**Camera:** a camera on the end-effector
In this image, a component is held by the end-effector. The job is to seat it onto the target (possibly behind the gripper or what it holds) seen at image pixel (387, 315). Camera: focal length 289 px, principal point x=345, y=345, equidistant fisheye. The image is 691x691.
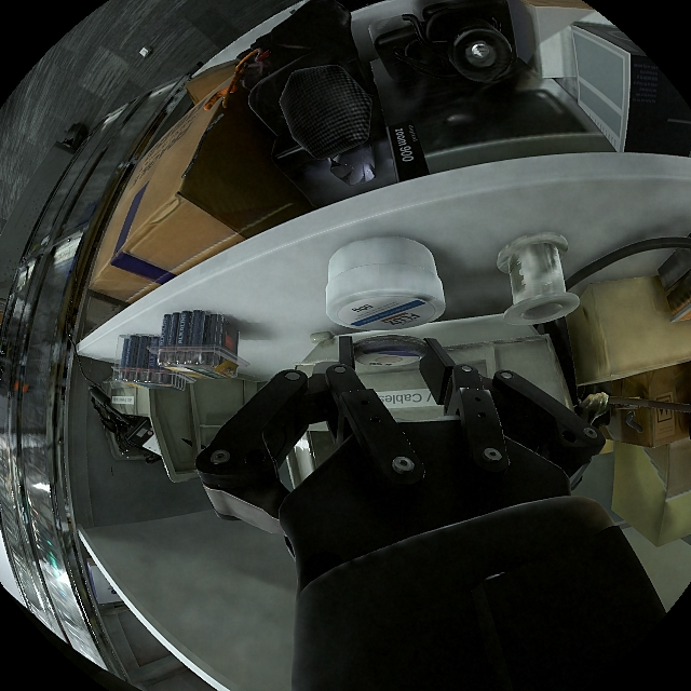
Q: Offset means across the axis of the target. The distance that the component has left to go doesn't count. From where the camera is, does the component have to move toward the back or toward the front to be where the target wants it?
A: front

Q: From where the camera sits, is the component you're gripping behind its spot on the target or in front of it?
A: Behind

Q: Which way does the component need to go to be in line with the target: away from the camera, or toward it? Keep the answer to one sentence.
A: It needs to go toward the camera.

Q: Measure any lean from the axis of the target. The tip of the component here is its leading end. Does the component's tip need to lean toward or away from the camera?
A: It needs to lean toward the camera.

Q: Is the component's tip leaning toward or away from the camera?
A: It's leaning away from the camera.
